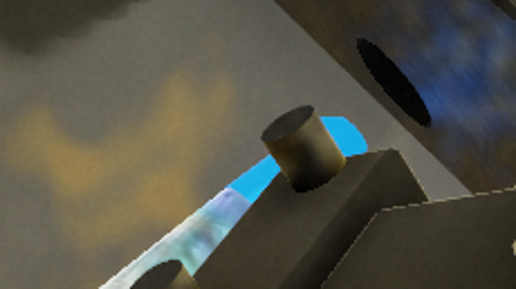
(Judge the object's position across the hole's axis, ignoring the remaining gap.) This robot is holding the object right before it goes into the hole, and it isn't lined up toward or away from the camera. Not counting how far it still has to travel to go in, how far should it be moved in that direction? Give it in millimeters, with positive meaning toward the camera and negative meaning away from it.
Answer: +3 mm

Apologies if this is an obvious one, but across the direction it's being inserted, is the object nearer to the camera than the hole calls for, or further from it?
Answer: further

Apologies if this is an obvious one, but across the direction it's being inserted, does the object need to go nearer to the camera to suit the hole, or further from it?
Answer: nearer

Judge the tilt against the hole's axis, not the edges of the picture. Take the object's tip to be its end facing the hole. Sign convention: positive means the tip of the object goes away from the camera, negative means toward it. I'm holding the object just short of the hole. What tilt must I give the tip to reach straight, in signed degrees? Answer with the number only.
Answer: -8

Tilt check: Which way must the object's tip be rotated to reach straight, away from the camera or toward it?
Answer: The tip must be rotated 8° toward the camera.

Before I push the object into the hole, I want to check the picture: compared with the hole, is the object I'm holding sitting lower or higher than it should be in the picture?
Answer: lower

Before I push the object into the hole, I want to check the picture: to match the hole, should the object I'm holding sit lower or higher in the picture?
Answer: higher
